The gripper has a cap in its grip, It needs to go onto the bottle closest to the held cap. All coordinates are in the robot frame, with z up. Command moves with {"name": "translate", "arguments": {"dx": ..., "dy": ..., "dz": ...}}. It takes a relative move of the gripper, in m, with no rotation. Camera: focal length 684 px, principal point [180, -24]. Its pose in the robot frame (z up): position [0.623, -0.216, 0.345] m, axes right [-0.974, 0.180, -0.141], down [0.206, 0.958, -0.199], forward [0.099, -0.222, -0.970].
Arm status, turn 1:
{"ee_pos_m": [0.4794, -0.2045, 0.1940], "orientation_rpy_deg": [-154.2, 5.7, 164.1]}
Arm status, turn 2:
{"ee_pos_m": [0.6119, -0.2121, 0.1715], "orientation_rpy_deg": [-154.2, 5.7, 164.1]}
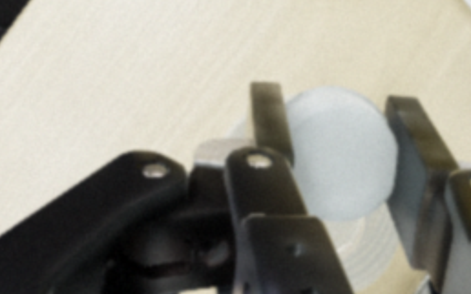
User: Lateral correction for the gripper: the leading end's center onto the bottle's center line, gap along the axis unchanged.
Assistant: {"name": "translate", "arguments": {"dx": 0.0066, "dy": 0.0163, "dz": 0.0000}}
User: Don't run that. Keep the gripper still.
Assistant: {"name": "translate", "arguments": {"dx": 0.0000, "dy": 0.0000, "dz": 0.0000}}
